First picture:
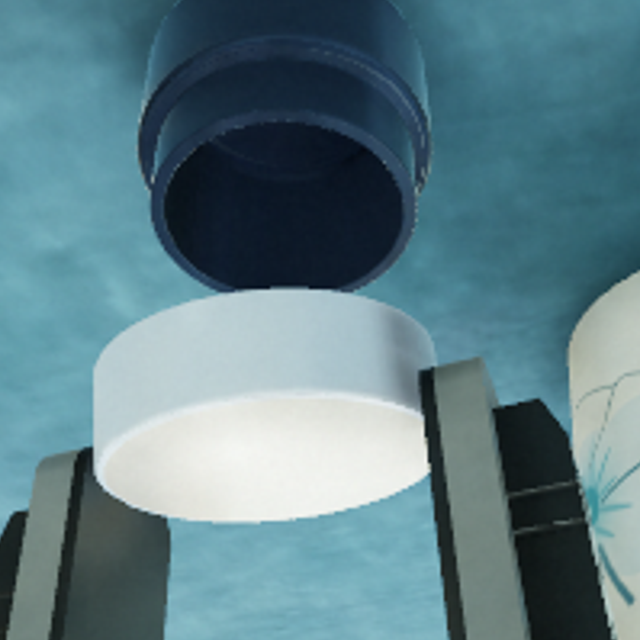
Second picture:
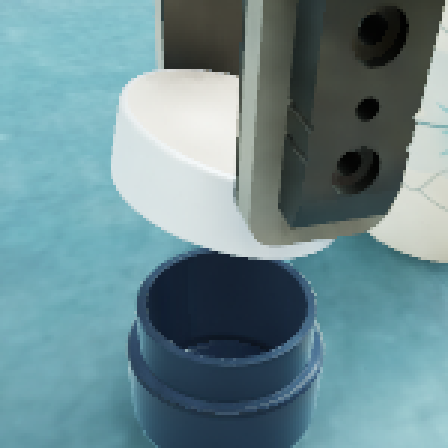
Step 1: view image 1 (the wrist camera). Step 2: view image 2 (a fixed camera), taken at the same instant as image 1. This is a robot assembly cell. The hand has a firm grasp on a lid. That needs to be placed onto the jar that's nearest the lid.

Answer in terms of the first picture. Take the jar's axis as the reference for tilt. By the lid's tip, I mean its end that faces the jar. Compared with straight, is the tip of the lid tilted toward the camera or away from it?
The tip is tilted 12° toward the camera.
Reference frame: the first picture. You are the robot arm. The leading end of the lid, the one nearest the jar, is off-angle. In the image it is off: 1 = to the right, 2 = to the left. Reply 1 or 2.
2
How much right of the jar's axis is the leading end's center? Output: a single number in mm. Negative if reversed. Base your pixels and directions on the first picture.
-1.7
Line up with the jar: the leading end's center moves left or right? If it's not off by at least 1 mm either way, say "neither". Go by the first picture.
right
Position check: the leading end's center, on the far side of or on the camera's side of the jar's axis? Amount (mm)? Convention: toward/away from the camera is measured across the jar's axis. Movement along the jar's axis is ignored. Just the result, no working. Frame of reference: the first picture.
0.0 mm
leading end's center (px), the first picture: (266, 372)
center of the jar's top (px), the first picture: (284, 217)
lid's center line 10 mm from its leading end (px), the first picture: (272, 451)
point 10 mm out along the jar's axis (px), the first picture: (283, 271)
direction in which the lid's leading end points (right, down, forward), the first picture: [-0.10, -0.89, 0.44]
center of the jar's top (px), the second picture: (227, 300)
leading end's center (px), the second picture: (229, 190)
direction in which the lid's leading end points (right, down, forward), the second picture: [-0.27, 0.71, 0.65]
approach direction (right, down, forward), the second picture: [-0.06, 0.66, 0.75]
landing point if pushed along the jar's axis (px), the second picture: (226, 306)
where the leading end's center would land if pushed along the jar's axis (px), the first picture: (271, 217)
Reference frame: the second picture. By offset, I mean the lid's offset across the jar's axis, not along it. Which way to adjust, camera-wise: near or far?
Far.
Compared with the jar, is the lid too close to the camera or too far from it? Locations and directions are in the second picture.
Too close
